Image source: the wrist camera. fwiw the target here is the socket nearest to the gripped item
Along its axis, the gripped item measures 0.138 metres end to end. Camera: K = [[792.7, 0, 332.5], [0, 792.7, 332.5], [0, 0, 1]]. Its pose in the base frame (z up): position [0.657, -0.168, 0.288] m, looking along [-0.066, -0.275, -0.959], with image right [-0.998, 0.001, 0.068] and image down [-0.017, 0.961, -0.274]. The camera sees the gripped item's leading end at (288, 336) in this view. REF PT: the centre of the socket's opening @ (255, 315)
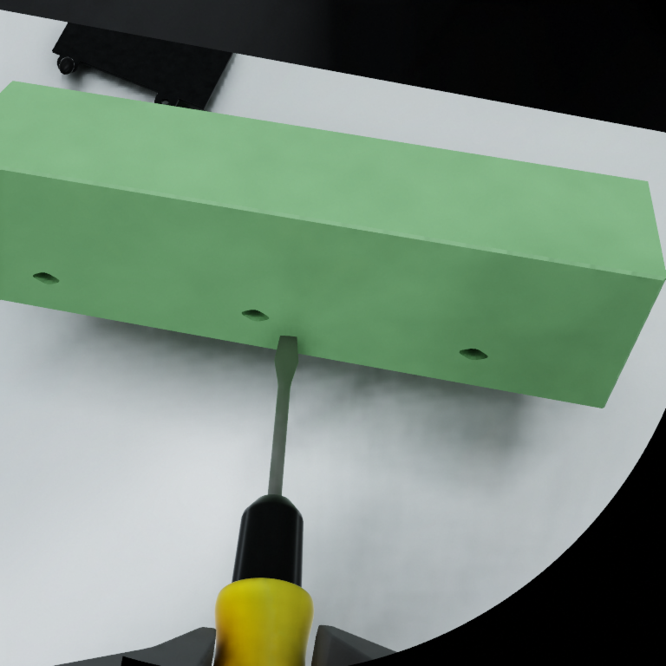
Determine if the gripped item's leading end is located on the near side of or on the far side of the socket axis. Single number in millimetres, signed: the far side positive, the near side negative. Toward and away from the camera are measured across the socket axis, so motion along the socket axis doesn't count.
1.1

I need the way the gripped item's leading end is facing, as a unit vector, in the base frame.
[-0.06, -0.88, -0.48]

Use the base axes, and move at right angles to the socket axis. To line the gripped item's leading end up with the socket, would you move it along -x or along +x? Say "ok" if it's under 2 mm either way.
+x

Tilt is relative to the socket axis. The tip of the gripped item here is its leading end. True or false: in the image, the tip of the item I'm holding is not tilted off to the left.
False

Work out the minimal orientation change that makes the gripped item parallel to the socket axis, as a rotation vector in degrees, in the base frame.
[1, 4, -8]

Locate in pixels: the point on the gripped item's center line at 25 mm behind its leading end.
(281, 419)

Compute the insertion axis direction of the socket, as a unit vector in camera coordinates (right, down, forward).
[0.18, -0.68, 0.71]

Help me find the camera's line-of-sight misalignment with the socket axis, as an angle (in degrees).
45°

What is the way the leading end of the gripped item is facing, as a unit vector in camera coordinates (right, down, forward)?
[0.02, -0.71, 0.71]

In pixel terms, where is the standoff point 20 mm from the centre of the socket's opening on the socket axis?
(232, 376)

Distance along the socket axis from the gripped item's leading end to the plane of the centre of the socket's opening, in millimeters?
1.9 mm

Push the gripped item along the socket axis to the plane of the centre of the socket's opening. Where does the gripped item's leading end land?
(290, 331)

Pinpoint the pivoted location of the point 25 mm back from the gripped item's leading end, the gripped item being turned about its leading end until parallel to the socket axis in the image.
(263, 416)
